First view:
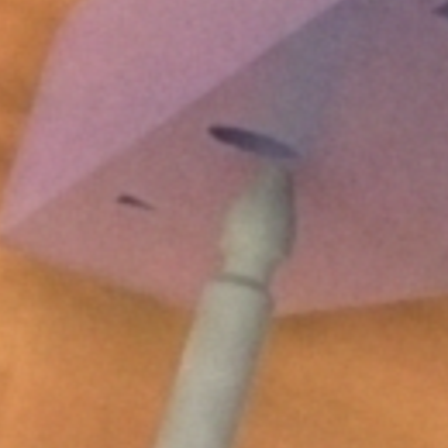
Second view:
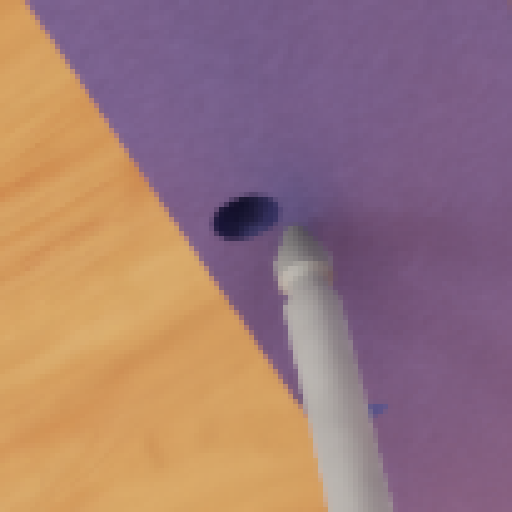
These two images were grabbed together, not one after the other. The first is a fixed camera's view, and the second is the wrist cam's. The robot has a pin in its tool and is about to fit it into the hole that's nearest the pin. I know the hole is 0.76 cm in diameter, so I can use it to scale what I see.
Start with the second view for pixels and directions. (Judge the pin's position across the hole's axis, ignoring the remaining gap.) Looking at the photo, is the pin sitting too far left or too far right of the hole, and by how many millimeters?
Too far right, 5 mm
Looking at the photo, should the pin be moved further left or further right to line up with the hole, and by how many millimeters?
Further left, 5 mm
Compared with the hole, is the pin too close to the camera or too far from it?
Too far
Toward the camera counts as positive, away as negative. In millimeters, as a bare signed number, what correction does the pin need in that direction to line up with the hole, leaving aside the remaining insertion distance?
4
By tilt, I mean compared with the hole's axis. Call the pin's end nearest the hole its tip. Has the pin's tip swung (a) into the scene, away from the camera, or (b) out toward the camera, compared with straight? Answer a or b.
a
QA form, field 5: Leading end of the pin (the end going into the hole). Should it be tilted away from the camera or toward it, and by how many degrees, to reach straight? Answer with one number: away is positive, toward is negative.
-7°
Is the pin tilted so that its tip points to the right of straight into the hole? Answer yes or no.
yes
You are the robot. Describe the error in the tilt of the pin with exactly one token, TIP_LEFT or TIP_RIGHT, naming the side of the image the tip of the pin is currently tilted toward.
TIP_RIGHT
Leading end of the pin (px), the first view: (278, 168)
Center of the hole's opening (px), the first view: (252, 142)
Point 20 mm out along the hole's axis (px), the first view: (179, 378)
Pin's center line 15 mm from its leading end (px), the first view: (228, 334)
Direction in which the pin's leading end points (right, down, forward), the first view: [0.31, -0.92, 0.22]
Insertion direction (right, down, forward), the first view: [0.31, -0.95, 0.09]
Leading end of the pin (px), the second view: (295, 230)
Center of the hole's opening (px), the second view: (246, 217)
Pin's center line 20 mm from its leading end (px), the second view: (327, 366)
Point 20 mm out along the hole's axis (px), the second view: (288, 366)
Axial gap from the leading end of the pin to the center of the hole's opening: 0 mm
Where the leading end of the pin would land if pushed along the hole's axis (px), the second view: (294, 229)
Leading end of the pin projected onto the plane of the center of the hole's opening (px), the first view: (279, 166)
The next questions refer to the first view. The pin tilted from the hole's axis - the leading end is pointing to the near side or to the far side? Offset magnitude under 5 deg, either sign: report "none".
Far side
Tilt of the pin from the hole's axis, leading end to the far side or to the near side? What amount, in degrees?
Far side, 8 deg
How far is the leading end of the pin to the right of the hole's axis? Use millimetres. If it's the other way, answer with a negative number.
+3
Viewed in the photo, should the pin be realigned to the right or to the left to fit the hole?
Left
